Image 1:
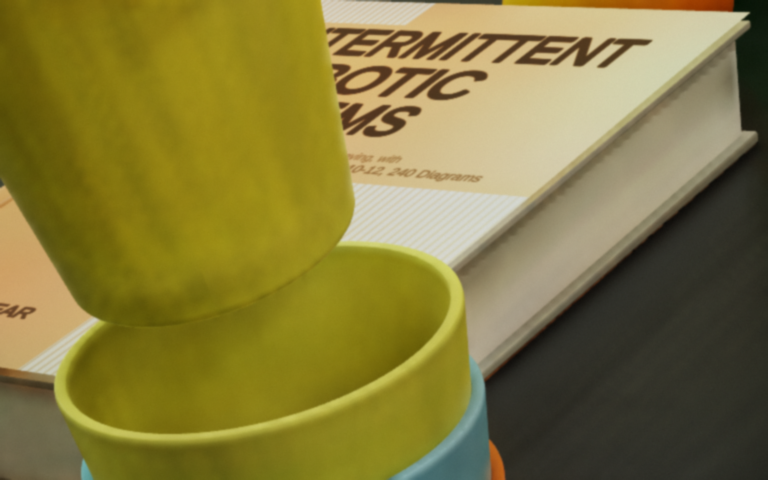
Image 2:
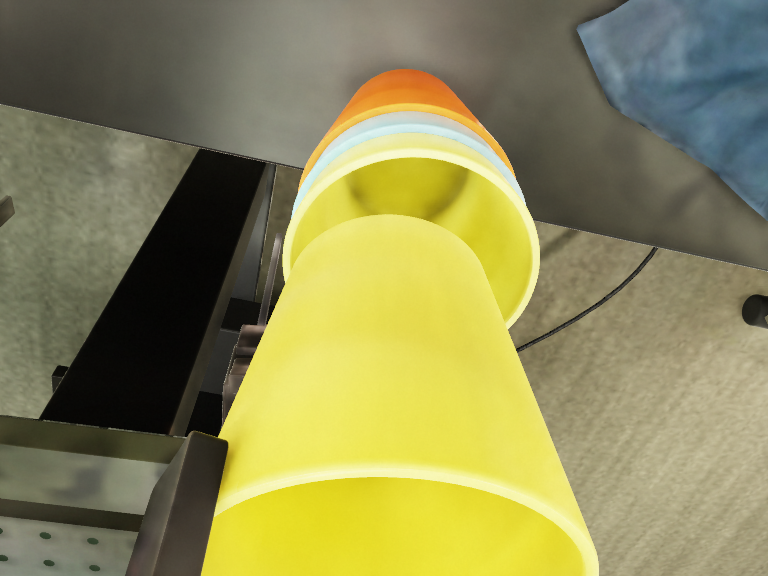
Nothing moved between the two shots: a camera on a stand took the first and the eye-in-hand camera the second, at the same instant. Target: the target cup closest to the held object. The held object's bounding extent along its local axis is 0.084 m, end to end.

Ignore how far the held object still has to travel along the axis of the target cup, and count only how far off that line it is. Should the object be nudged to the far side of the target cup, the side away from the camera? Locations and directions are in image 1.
No
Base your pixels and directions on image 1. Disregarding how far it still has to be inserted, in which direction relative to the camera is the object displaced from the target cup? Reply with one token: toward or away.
away
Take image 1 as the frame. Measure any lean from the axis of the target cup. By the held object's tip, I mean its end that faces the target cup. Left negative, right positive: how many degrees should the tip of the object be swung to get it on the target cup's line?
-5°
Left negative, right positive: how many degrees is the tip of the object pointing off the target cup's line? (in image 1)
5°
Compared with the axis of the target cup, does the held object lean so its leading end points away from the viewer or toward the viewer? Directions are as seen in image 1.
away
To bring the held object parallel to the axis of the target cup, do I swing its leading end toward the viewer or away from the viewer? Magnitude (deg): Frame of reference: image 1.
toward, 5°
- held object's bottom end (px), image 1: (214, 247)
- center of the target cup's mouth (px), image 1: (257, 333)
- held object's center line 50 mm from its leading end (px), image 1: (127, 13)
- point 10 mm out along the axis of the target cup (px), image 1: (244, 286)
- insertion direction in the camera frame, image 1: [0.22, 0.90, 0.39]
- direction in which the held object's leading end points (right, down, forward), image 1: [0.28, 0.83, 0.47]
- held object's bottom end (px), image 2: (387, 292)
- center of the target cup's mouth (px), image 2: (410, 271)
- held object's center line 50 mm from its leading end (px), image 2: (385, 439)
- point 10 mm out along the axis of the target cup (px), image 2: (411, 289)
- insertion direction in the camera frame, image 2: [0.01, -0.56, 0.83]
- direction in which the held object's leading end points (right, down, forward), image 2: [0.01, -0.65, 0.76]
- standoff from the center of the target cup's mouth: 16.3 mm
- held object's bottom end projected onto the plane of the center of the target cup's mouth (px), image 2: (387, 262)
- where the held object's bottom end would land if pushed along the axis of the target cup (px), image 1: (235, 324)
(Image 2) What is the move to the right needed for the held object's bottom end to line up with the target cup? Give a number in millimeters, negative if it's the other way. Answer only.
7.0
